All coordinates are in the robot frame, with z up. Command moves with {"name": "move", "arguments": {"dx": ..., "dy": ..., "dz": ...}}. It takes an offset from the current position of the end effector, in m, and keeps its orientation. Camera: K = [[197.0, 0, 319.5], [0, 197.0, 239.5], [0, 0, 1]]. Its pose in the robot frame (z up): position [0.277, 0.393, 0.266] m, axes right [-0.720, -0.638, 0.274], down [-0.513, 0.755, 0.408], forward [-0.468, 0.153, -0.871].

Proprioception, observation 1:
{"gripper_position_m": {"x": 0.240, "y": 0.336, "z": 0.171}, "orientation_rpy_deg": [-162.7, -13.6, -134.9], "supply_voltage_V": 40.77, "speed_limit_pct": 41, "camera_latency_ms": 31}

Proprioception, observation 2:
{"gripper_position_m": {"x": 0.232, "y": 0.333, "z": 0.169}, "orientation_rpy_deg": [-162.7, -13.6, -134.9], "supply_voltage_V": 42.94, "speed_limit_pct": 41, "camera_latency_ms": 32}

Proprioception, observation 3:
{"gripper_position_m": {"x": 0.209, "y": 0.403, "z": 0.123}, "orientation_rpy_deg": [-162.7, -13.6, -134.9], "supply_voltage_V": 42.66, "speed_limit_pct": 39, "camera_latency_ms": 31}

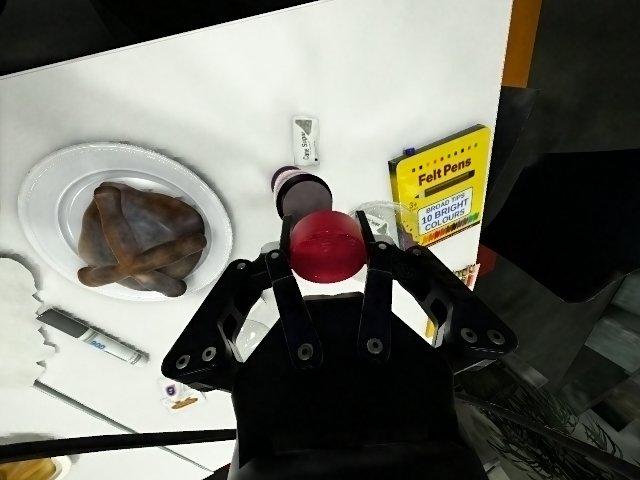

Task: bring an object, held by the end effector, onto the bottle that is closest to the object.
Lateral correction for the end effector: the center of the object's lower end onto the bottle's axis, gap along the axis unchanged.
{"name": "move", "arguments": {"dx": 0.013, "dy": -0.008, "dz": 0.000}}
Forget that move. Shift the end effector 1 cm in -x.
{"name": "move", "arguments": {"dx": -0.010, "dy": 0.000, "dz": 0.000}}
